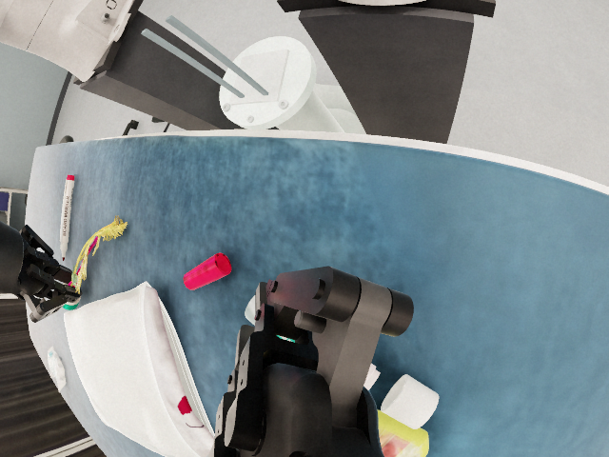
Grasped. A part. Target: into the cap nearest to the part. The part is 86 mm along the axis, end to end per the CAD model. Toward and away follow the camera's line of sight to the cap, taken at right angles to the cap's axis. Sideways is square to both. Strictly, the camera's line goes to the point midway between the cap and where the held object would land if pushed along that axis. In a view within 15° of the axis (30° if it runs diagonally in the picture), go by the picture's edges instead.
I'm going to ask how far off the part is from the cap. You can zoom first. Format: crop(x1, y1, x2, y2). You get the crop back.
crop(340, 357, 440, 457)
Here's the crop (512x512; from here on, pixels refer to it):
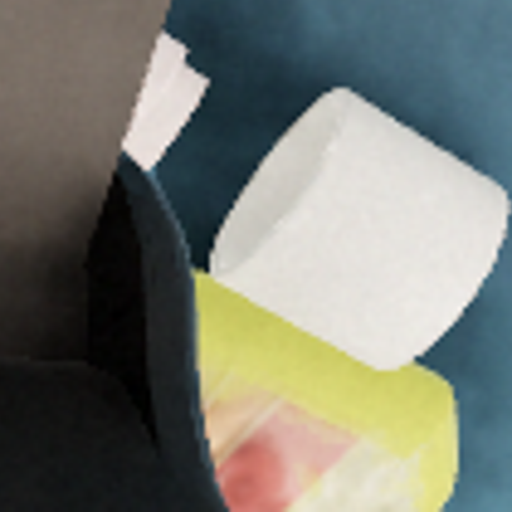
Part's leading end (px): (157, 149)
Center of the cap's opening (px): (277, 182)
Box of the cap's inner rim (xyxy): [217, 100, 338, 264]
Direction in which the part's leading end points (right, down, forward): [0.77, 0.47, -0.43]
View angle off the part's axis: 85.7°
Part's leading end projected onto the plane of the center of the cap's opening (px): (263, 215)

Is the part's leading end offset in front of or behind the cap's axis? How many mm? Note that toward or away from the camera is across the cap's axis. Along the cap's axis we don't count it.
Unclear from this view: probably between 5.0 mm in front and 5.0 mm behind. I'd look again from closer, or from another side.
